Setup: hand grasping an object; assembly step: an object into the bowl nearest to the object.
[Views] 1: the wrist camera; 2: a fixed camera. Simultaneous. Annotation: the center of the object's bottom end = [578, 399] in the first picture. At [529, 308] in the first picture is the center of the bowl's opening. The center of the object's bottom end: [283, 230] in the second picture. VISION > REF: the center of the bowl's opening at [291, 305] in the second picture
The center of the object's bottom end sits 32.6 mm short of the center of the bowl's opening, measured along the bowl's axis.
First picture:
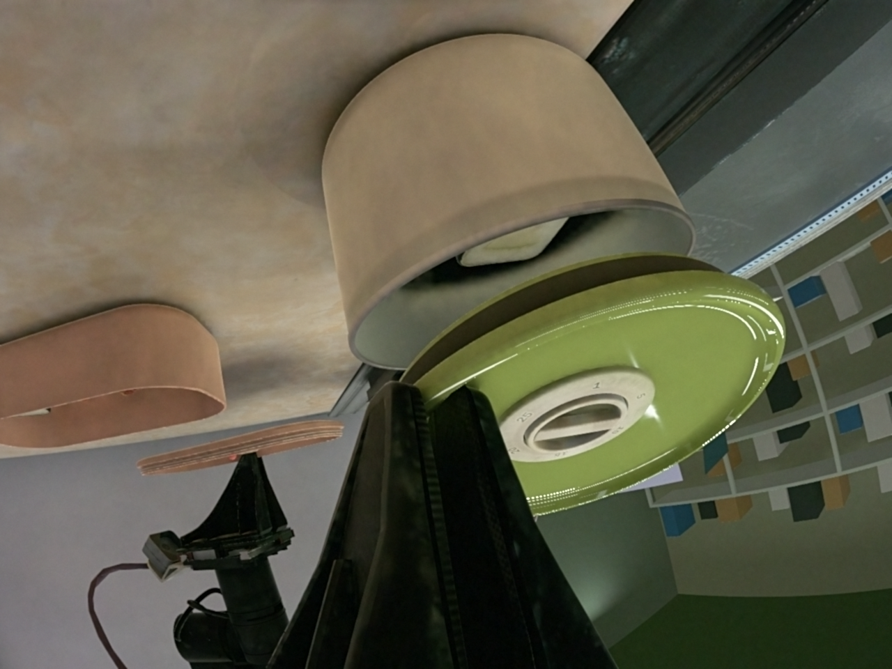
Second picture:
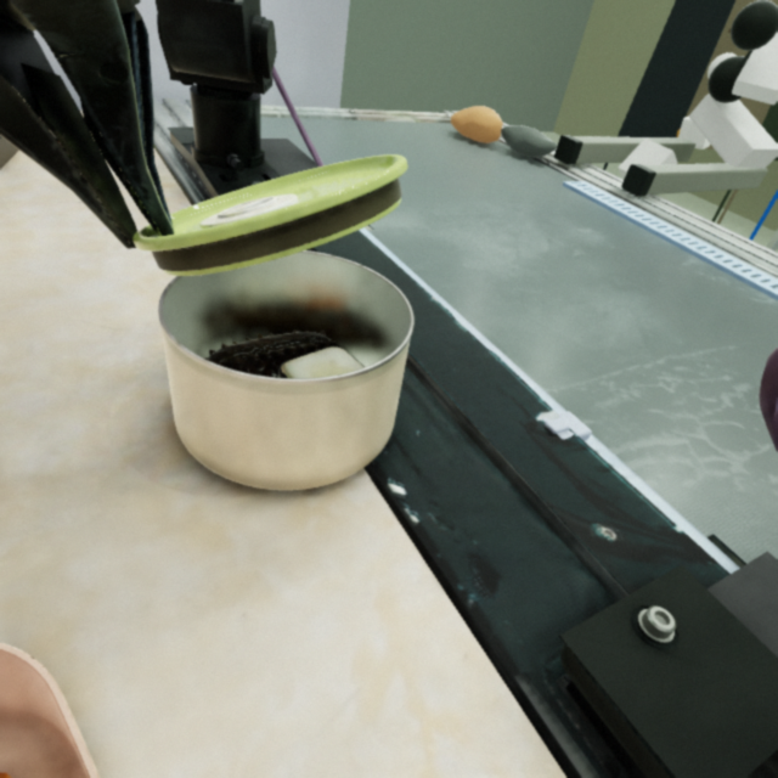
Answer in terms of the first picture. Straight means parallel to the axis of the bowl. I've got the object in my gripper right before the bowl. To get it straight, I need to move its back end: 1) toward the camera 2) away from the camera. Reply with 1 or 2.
2
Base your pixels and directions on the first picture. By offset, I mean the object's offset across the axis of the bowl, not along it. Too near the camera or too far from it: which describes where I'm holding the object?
Too near the camera.
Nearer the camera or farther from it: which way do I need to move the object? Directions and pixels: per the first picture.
Farther from it.
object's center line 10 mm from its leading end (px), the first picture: [589, 429]
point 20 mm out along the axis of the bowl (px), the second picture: [293, 266]
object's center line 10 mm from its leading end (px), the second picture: [275, 207]
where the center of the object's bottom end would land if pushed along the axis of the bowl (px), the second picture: [280, 295]
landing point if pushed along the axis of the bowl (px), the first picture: [541, 295]
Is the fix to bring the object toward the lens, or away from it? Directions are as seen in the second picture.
Toward the lens, 8.0 mm.
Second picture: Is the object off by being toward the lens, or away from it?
Away from the lens, 8.0 mm.
